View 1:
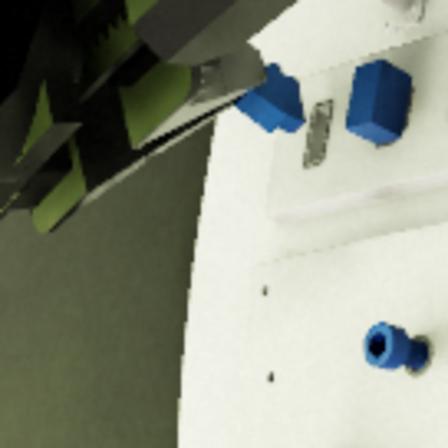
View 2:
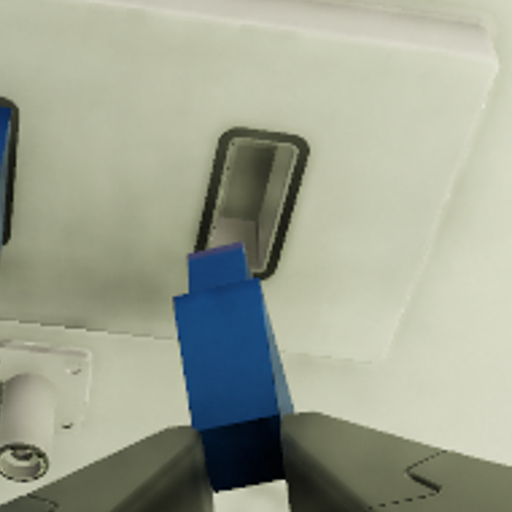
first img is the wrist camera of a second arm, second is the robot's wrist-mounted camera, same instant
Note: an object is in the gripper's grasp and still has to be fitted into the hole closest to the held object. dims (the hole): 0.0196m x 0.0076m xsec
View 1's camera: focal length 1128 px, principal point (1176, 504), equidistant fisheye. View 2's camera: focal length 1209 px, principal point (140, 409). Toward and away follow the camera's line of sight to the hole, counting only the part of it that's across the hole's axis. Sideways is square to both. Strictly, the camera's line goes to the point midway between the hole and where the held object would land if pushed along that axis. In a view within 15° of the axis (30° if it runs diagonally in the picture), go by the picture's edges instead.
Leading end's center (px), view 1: (295, 106)
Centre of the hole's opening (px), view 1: (318, 133)
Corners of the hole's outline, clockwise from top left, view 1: (315, 108), (330, 104), (320, 159), (306, 163)
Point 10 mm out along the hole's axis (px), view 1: (298, 124)
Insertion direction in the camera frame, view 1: [0.06, 0.06, 1.00]
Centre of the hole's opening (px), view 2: (248, 208)
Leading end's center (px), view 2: (232, 307)
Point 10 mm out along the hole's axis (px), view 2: (251, 258)
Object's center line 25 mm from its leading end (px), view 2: (245, 449)
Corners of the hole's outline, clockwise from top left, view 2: (234, 140), (295, 148), (261, 271), (205, 264)
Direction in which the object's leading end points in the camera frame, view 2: [0.00, -0.67, 0.74]
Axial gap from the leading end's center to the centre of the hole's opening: 14.3 mm
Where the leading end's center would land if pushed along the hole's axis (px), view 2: (229, 234)
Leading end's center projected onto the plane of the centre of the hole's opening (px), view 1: (323, 120)

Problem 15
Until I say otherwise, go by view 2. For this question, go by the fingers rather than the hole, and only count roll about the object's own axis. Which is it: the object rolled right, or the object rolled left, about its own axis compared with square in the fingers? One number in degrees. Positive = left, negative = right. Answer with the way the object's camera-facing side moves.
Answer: 7

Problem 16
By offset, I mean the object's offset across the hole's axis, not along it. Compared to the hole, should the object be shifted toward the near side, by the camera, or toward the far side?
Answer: Toward the near side, 4.0 mm.

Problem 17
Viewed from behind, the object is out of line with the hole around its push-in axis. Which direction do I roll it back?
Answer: Clockwise

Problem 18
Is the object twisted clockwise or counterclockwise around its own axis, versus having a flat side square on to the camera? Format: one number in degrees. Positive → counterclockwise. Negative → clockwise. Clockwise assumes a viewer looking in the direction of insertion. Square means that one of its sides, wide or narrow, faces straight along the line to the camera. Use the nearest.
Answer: 9

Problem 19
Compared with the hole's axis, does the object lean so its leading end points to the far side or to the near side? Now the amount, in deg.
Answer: Far side, 4 deg

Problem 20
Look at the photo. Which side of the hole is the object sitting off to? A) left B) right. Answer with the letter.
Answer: A

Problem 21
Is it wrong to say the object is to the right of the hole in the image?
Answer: Yes

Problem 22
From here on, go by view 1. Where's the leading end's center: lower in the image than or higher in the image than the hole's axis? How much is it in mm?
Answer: Higher, 4.7 mm

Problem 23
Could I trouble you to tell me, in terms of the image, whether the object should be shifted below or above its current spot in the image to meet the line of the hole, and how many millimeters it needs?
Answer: Below, 4.7 mm
